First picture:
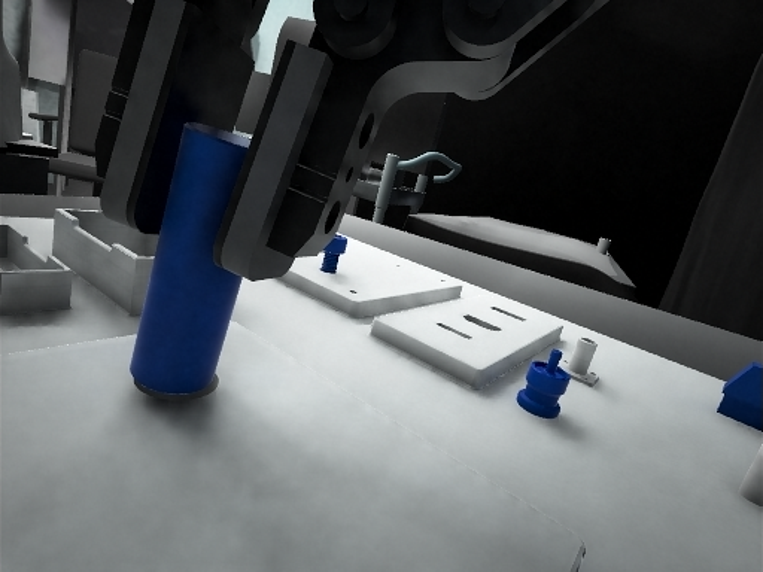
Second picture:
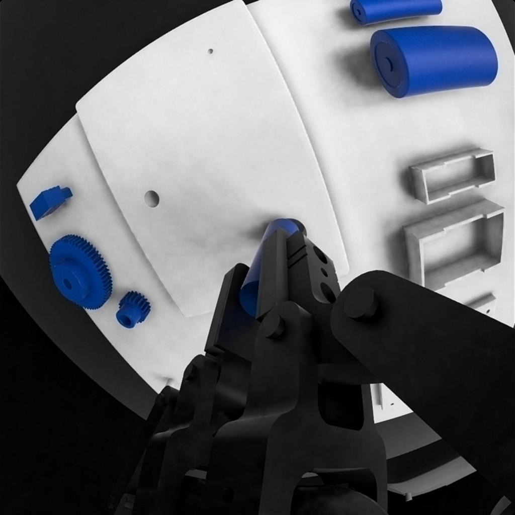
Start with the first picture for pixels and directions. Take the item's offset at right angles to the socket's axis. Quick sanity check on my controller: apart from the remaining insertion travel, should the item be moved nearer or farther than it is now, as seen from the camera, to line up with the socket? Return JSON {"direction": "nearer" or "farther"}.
{"direction": "farther"}
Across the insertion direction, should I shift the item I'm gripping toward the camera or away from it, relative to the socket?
I should shift it away from the camera.
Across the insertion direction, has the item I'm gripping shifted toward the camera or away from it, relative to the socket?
It has shifted toward the camera.
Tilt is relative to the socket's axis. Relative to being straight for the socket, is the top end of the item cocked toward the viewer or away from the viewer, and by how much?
Toward the viewer, 5.0°
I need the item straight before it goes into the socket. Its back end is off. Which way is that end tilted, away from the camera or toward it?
Toward the camera.
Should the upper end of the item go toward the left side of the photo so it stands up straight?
Yes
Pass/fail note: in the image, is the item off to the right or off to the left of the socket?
Off to the left
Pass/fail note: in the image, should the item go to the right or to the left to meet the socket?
To the right
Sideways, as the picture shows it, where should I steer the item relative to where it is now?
Further right
